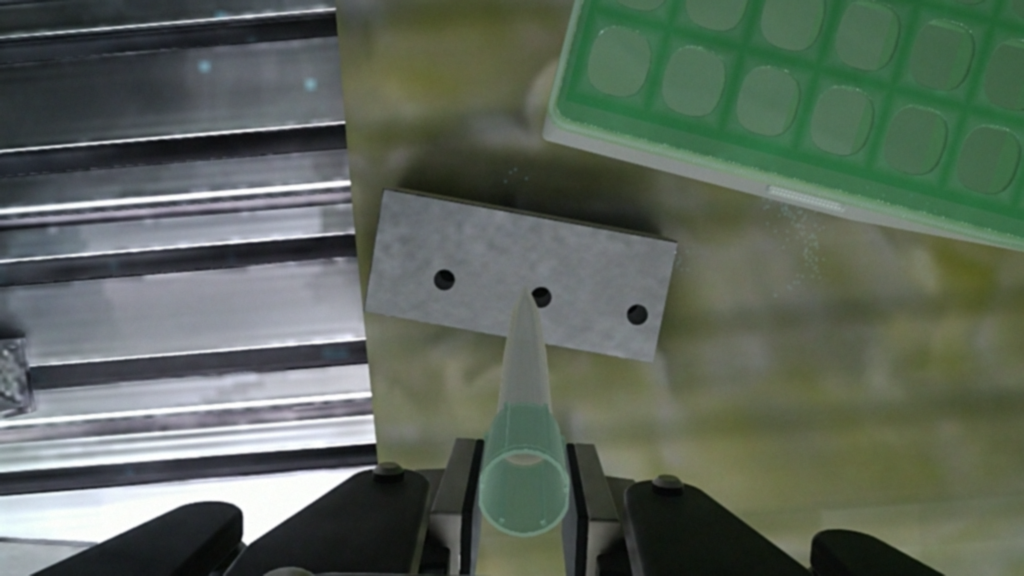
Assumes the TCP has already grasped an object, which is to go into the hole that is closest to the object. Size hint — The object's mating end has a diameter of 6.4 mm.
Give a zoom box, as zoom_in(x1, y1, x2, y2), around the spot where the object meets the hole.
zoom_in(460, 230, 560, 330)
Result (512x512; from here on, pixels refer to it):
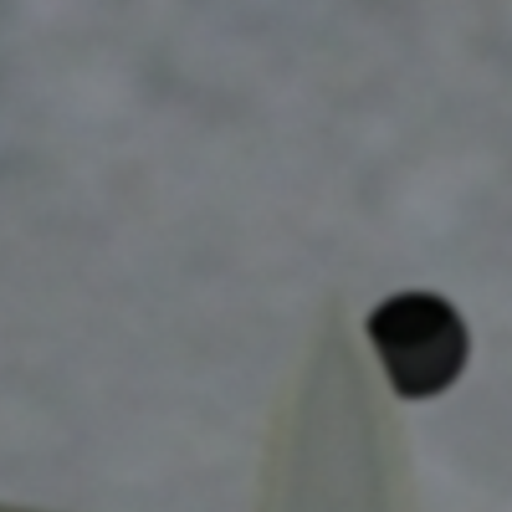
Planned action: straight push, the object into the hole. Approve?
Not yet. Tilt the object's back end 5.1 degrees up in the image, pivoting on its leading end. Shift the object 5.3 mm right and 3.9 mm down in the image. Then guide it straight in.
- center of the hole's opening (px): (415, 345)
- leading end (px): (336, 301)
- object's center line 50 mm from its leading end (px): (334, 504)
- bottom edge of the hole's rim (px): (414, 399)
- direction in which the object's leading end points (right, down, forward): [0.02, -0.21, 0.98]
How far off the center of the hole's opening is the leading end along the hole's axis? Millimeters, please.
Hard to tell from nearly end-on: roughly 0 to 13 mm. A look from the side would help.
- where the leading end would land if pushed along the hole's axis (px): (334, 286)
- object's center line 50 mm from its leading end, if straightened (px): (349, 421)
